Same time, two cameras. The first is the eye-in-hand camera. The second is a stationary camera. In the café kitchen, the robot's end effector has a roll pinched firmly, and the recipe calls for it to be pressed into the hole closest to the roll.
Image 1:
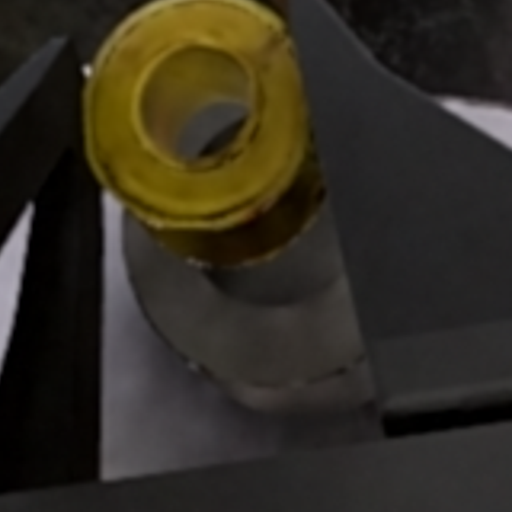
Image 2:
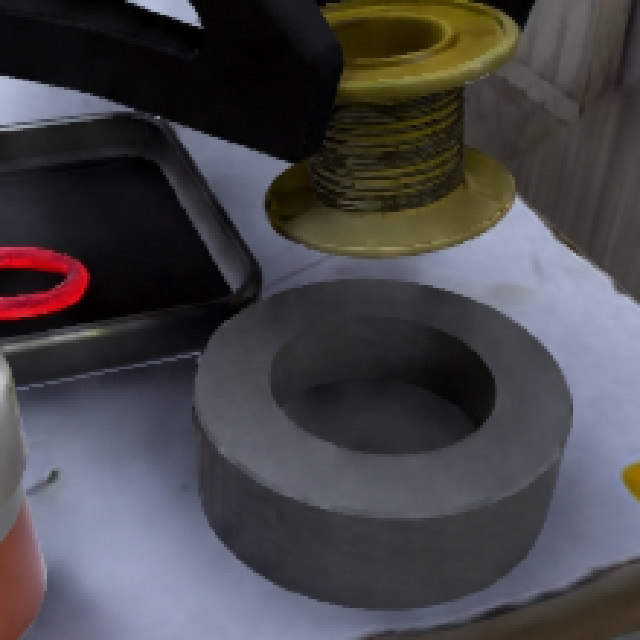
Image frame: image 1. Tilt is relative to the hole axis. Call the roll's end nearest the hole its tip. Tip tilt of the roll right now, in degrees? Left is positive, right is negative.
+4°

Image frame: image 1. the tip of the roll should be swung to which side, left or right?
right

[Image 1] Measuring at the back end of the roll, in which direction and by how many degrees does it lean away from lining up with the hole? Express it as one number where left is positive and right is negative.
-4°

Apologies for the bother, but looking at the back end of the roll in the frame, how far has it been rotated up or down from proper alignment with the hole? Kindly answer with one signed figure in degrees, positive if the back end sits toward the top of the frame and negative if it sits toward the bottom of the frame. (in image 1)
-7°

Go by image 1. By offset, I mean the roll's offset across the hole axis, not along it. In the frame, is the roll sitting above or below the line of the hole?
Below

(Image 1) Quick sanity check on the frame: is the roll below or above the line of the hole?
Below
